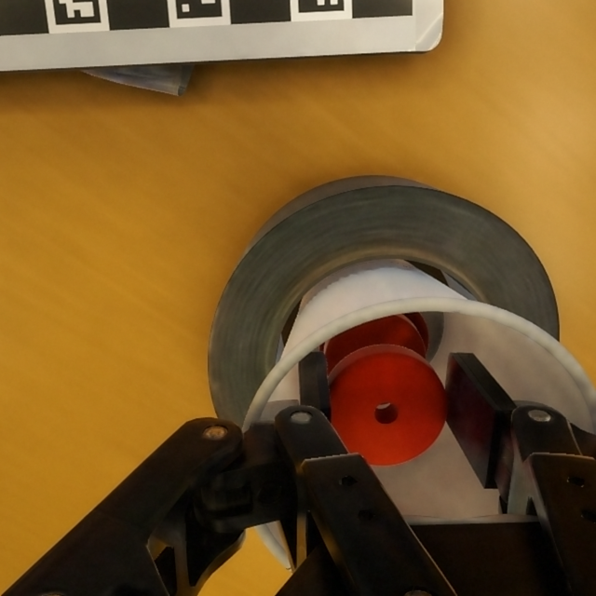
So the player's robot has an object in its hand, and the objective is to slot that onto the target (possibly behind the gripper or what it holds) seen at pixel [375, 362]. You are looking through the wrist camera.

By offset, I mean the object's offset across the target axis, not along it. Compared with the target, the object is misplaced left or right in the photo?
Left
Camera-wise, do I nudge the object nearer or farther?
farther
